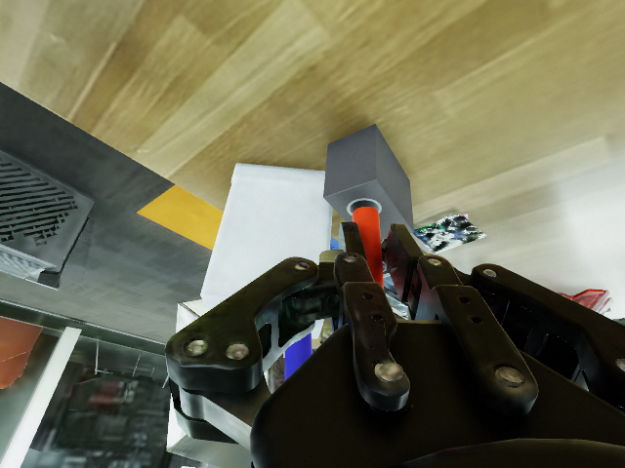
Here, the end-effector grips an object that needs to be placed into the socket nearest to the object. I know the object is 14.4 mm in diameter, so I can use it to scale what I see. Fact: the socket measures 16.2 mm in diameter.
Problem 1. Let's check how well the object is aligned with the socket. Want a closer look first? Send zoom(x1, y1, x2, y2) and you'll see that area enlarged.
zoom(310, 150, 440, 280)
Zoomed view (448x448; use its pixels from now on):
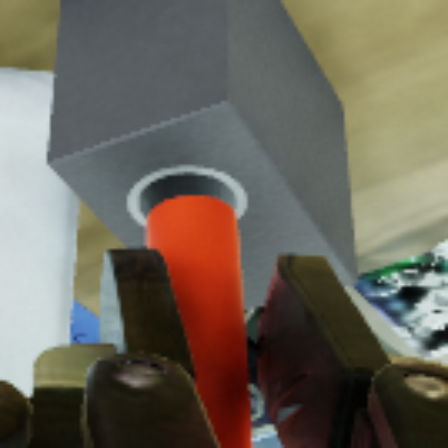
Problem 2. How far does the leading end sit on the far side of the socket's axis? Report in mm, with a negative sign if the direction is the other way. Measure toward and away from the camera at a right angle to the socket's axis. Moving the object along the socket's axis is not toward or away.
-3.6
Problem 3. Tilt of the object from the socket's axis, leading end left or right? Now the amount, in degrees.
left, 3 deg
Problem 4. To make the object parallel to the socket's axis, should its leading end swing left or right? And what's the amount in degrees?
right, 3 deg
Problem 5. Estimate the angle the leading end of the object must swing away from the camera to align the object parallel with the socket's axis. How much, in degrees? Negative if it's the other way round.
+1
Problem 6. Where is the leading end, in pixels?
(191, 220)
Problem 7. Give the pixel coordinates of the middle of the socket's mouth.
(186, 203)
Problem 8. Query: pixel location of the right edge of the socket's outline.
(236, 203)
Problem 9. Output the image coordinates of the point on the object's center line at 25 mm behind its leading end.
(198, 360)
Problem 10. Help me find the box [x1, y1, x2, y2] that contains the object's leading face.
[146, 194, 236, 245]
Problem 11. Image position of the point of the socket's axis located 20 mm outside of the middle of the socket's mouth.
(186, 307)
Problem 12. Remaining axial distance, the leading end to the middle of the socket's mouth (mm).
6.1 mm
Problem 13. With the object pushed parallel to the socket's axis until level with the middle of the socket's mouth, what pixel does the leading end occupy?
(191, 189)
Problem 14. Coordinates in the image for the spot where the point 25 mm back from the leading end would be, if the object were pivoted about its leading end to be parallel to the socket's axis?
(190, 358)
